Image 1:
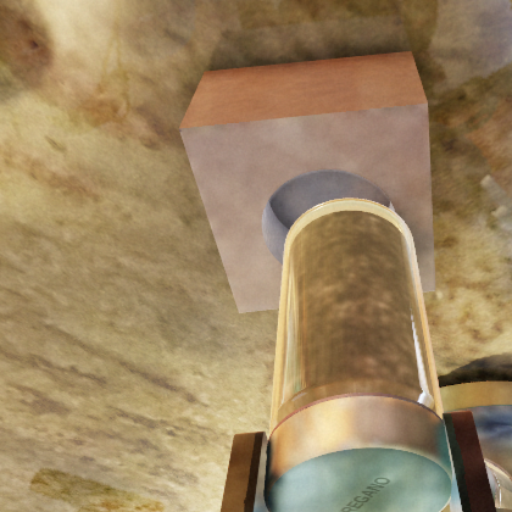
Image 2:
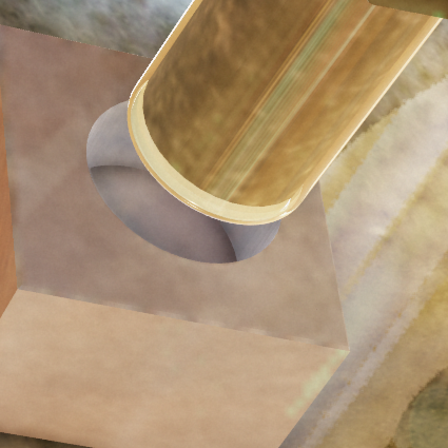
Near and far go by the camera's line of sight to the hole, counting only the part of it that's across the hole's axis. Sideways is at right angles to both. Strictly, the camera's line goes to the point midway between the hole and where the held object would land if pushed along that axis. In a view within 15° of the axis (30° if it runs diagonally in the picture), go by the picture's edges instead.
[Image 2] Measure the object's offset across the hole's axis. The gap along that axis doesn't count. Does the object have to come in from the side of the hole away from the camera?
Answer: Yes
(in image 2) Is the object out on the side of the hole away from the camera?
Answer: Yes
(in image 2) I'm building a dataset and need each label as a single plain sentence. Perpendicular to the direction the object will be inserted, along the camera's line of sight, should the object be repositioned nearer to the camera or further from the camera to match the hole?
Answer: It should be repositioned nearer to the camera.
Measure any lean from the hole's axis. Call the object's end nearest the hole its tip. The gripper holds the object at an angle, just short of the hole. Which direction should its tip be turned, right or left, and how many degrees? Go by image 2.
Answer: Right, 3 degrees
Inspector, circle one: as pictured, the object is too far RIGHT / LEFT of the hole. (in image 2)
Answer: Right
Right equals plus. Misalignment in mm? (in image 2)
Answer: 2 mm
